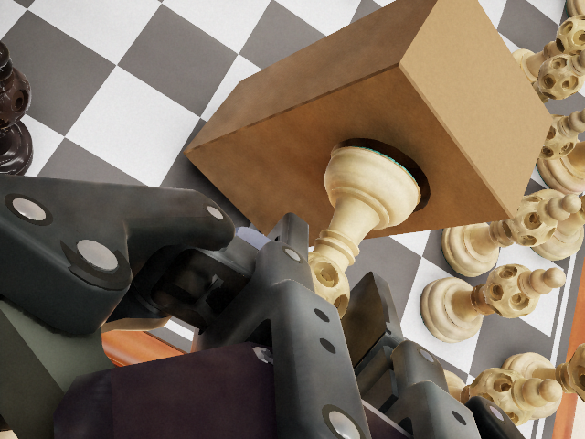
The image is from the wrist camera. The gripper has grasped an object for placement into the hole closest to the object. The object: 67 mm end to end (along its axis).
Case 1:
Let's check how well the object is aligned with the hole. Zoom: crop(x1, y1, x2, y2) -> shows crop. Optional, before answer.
crop(250, 50, 530, 330)
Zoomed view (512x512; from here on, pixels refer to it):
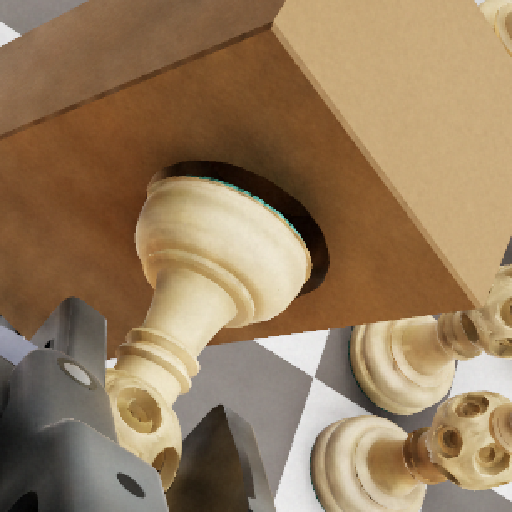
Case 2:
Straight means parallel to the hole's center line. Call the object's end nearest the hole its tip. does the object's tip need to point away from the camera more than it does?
yes
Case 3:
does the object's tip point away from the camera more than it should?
no
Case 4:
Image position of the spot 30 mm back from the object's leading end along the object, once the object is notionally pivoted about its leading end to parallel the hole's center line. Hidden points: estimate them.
x=150, y=372
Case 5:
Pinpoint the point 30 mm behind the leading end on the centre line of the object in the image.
x=145, y=382
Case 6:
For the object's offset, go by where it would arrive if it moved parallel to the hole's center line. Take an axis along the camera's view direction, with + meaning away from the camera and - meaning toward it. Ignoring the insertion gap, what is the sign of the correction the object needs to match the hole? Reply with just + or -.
+
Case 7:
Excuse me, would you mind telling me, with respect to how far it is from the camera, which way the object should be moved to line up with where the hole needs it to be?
Farther from the camera
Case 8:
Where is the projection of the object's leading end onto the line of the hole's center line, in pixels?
x=225, y=250
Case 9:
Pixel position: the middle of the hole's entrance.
x=234, y=234
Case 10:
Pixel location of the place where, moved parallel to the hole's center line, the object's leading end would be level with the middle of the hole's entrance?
x=238, y=215
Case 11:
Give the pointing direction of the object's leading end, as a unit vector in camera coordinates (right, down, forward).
[0.48, -0.80, 0.37]
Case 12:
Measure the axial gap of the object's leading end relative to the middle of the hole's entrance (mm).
3.6 mm
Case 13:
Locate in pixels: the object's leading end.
x=230, y=230
